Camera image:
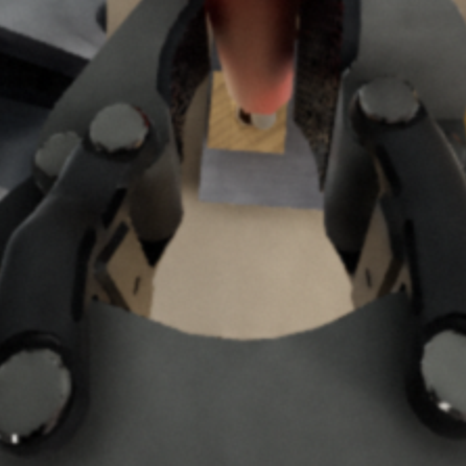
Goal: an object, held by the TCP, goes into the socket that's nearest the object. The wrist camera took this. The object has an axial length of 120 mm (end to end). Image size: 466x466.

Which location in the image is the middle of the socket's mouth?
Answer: (248, 112)
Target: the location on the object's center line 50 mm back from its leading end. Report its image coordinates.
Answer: (259, 74)
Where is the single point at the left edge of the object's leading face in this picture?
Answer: (251, 118)
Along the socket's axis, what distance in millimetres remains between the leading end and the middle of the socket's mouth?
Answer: Hard to tell from nearly end-on: about 14 to 38 mm. A look from the side would help.
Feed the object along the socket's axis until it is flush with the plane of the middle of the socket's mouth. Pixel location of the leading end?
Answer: (263, 118)
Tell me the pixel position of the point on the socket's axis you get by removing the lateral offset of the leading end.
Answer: (246, 111)
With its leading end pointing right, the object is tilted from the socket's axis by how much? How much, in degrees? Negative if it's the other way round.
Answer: 1
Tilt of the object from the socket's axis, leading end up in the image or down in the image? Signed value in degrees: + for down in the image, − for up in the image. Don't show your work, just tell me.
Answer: 14
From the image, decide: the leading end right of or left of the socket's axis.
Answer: right
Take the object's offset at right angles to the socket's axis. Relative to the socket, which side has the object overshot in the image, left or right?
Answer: Right
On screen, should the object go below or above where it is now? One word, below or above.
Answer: above
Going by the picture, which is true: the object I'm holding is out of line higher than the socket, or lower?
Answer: lower
